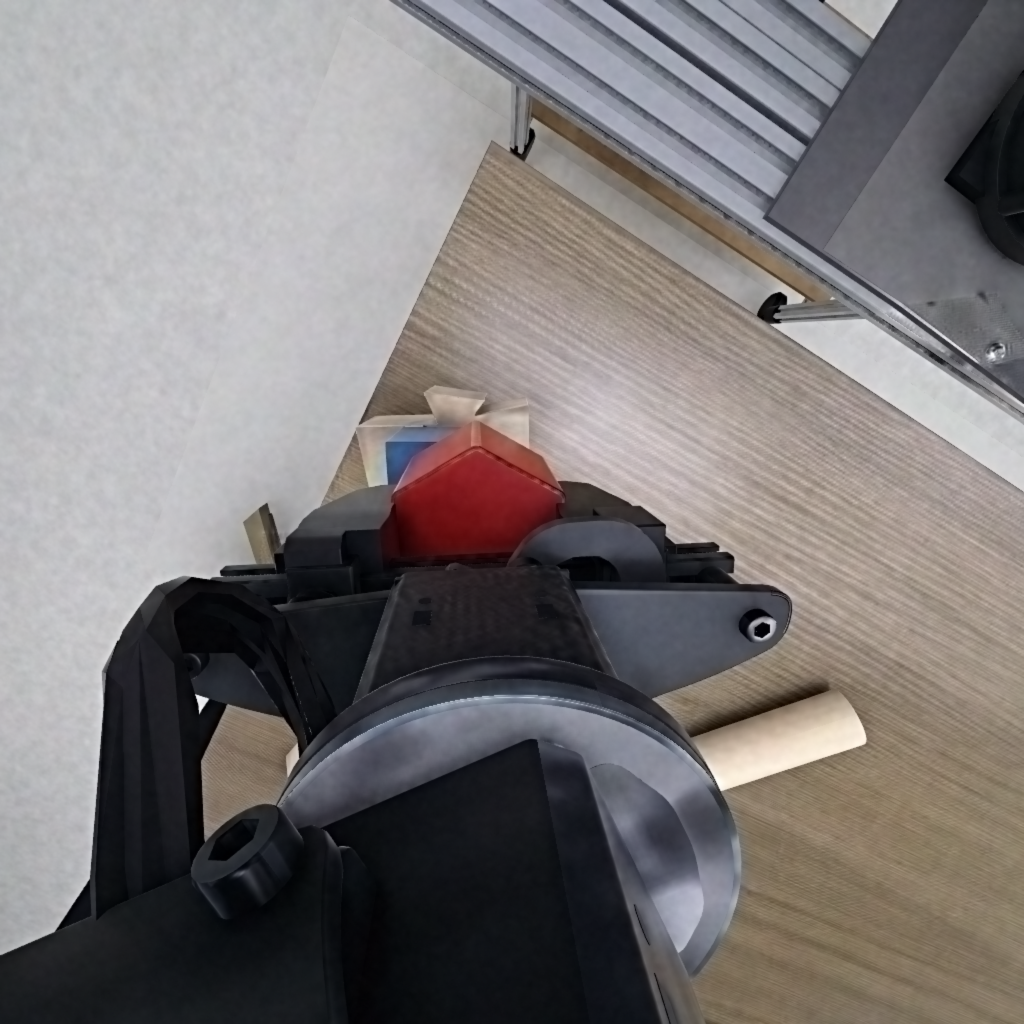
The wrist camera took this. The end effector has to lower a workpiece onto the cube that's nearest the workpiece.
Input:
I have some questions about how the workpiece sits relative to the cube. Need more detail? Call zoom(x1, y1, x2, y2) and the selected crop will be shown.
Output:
zoom(310, 330, 600, 620)
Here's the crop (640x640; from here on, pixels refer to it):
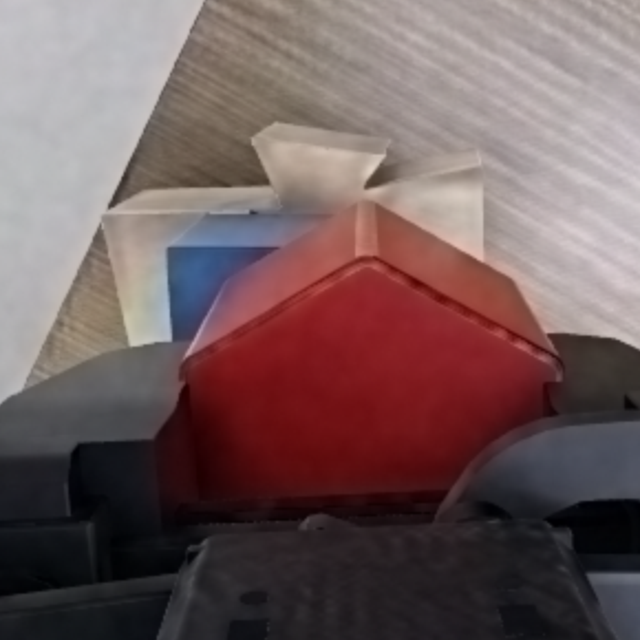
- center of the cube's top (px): (278, 354)
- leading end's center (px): (369, 362)
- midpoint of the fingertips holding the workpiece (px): (369, 421)
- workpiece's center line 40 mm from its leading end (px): (371, 465)
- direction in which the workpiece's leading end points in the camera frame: [-0.07, -0.30, 0.95]
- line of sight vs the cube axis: 17°
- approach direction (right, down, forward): [-0.01, -0.31, 0.95]
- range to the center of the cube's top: 16.8 cm
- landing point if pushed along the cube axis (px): (370, 354)
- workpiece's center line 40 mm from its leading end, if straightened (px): (349, 468)
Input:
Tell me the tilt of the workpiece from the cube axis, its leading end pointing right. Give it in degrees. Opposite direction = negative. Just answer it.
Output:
-3
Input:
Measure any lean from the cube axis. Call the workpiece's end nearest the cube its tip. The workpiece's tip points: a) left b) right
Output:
a
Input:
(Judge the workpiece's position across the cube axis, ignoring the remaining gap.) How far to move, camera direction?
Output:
4.2 mm away from the camera.
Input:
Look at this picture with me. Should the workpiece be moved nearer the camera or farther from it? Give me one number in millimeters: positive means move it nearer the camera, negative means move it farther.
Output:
-4.2 mm
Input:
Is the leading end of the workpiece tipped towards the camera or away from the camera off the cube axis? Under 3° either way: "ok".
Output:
ok
